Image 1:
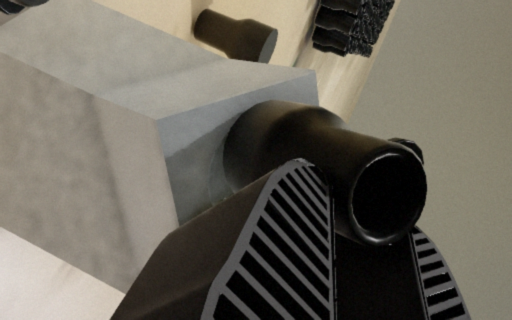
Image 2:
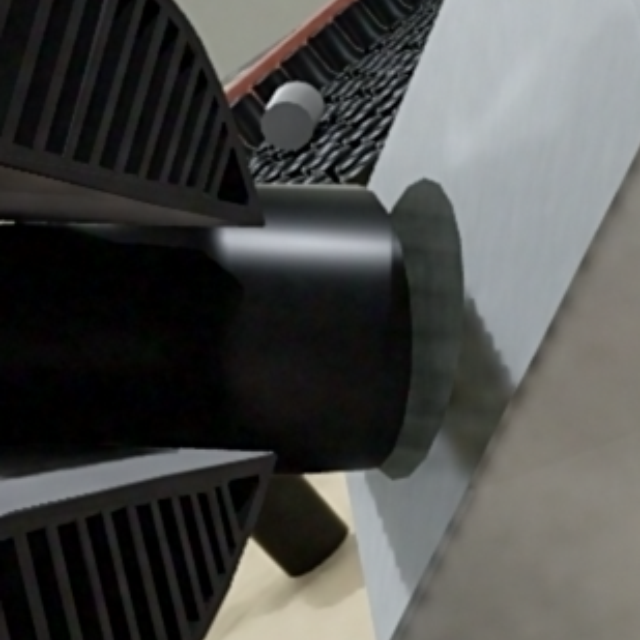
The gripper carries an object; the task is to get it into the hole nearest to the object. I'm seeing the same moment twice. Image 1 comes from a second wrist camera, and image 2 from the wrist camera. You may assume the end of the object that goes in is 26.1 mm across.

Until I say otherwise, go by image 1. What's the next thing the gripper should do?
Tilt the object's tail end 7 degrees further from the camera, pivoting on its leading end. Move the object 6 mm toward the bottom of the picture. Then push it straight in.
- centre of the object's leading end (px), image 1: [273, 154]
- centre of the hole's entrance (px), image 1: [257, 173]
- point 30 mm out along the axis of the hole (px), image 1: [342, 210]
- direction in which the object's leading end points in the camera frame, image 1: [-0.45, -0.18, 0.87]
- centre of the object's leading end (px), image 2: [361, 328]
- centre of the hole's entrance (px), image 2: [408, 328]
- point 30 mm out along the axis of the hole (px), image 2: [50, 290]
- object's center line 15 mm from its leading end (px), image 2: [191, 332]
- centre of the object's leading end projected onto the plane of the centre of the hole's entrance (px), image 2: [387, 331]
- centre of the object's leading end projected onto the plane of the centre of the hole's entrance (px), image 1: [267, 152]

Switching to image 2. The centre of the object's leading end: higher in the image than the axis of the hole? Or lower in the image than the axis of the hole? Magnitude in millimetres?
0 mm

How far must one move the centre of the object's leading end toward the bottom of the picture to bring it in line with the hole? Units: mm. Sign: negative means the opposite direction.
0
